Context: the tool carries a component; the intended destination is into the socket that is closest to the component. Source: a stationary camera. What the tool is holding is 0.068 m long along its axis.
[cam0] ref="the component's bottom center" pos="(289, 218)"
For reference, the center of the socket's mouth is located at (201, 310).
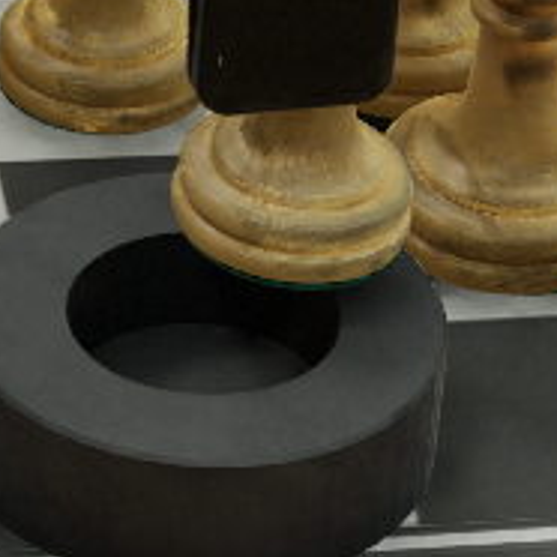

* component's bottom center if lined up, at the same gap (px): (205, 255)

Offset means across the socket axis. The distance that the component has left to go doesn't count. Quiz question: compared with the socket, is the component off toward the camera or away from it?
Away from it

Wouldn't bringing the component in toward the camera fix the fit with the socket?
Yes
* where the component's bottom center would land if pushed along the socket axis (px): (284, 273)

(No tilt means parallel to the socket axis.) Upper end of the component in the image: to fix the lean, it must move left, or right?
left

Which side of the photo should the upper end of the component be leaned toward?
The left.
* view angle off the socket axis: 54 degrees
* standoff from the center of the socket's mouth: 0.0080 m
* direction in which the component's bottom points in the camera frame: [-0.15, 0.77, 0.62]

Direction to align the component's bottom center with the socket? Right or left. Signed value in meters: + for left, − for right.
0.0094
